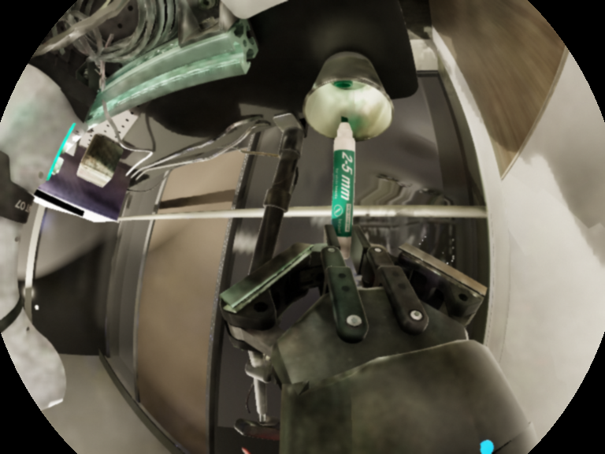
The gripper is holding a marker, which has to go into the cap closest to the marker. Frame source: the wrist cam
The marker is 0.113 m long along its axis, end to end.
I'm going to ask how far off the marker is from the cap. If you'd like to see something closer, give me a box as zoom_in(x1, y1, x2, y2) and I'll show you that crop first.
zoom_in(300, 70, 400, 170)
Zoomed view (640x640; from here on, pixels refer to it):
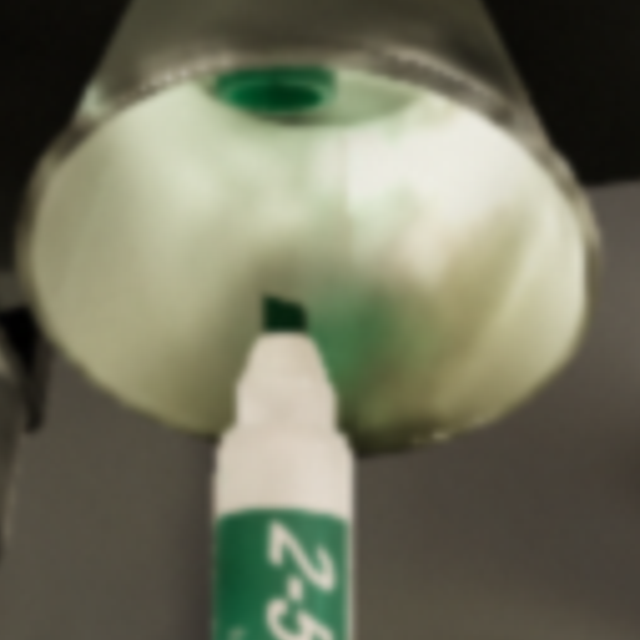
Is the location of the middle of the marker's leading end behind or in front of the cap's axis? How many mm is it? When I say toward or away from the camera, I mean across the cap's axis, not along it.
Can't tell exactly from this view: somewhere between 13.0 mm in front and 3.0 mm in front. A closer look or another angle would help.
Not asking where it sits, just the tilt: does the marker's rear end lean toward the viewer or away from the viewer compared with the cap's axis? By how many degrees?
toward, 12.9°
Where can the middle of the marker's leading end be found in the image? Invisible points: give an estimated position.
(280, 296)
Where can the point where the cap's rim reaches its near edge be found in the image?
(276, 82)
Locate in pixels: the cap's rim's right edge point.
(323, 98)
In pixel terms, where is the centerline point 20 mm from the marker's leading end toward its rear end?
(279, 442)
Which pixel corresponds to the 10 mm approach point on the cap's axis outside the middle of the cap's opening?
(278, 165)
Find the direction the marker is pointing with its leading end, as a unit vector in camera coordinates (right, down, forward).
[0.04, -0.99, -0.10]
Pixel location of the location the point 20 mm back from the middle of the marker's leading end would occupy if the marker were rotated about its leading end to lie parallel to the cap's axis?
(280, 449)
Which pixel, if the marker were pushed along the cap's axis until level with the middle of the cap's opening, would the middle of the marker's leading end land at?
(276, 80)
